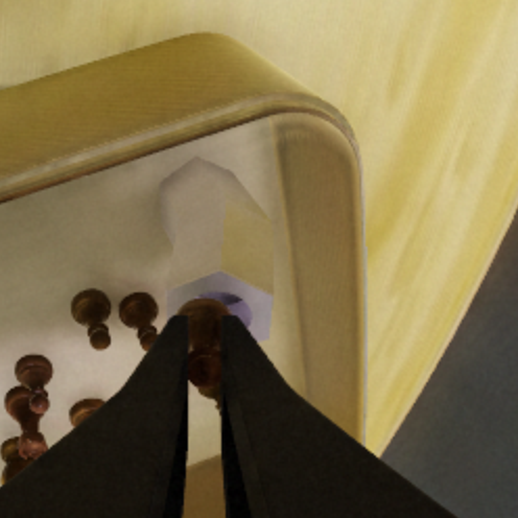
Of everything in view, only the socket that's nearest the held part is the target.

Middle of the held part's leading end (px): [204, 323]
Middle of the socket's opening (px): [218, 316]
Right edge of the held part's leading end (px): [235, 324]
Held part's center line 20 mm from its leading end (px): [203, 380]
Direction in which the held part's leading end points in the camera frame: [0.03, -0.27, 0.96]
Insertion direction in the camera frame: [0.11, -0.47, 0.88]
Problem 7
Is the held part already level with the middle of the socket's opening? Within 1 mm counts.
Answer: No
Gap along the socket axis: 11 mm
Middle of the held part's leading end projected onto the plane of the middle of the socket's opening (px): [207, 290]
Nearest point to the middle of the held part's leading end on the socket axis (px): [215, 348]
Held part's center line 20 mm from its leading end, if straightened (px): [195, 395]
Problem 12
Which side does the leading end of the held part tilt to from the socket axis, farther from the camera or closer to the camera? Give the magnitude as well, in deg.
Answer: Farther, 12°
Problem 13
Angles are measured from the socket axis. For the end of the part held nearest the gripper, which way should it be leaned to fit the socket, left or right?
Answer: left
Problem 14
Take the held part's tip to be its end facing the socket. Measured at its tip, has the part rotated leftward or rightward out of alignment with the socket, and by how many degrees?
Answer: Leftward, 4°
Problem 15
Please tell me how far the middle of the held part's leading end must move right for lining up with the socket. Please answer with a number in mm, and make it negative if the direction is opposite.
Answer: +3
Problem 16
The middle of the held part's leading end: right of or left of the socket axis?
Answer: Left
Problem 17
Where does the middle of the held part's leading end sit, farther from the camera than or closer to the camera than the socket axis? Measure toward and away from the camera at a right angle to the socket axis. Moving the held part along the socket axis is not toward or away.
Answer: Closer
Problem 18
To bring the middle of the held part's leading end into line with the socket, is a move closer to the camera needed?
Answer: No
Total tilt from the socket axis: 13°
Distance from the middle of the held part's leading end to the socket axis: 8 mm
